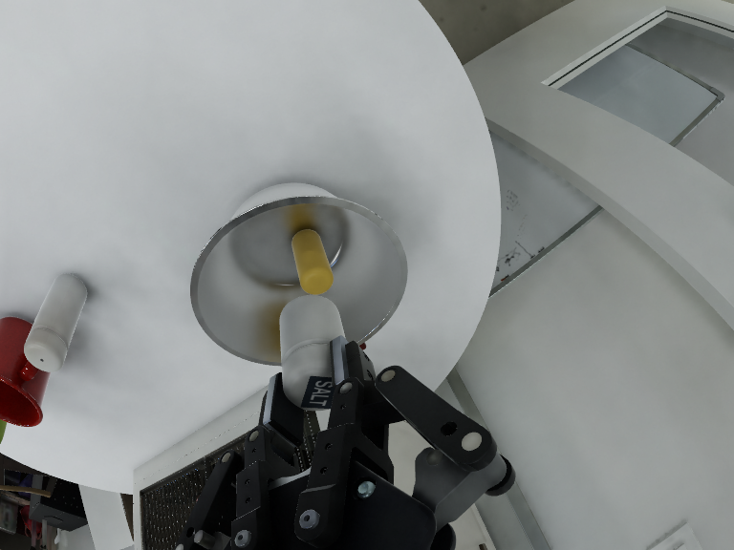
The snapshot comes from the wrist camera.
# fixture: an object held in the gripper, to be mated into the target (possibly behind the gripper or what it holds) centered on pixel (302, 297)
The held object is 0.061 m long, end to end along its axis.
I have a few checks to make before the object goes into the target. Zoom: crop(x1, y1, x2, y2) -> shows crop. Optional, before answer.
crop(140, 110, 480, 450)
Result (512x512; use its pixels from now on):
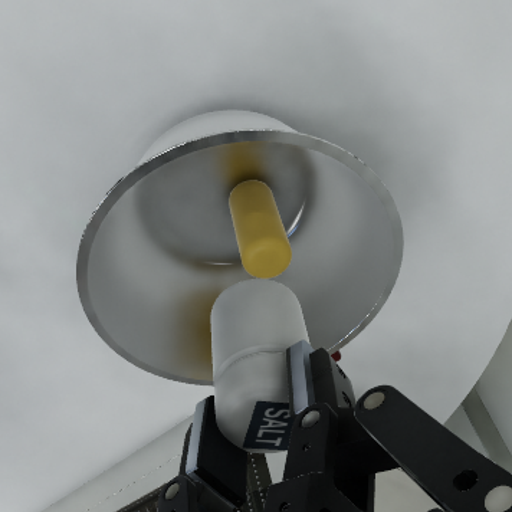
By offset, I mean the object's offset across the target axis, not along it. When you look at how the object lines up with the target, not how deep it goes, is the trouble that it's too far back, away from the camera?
No
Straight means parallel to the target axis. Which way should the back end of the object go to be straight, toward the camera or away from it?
Away from the camera, by 7°.
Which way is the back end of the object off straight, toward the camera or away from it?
Toward the camera, by 7°.
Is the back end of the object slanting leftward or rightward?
It slants leftward.
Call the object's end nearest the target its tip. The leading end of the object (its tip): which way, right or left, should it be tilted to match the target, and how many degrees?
Left, 4°
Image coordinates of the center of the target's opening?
(245, 282)
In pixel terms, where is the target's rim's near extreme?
(215, 145)
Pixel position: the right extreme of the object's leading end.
(298, 304)
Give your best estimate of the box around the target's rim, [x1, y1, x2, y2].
[87, 142, 392, 380]
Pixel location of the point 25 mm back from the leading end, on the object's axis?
(261, 354)
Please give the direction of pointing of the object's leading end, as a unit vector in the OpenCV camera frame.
[-0.21, -0.53, 0.82]
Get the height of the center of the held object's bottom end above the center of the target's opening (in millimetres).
26.6 mm
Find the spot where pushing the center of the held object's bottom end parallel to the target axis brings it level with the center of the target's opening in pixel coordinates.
(245, 270)
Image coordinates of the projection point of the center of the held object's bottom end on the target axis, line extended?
(254, 324)
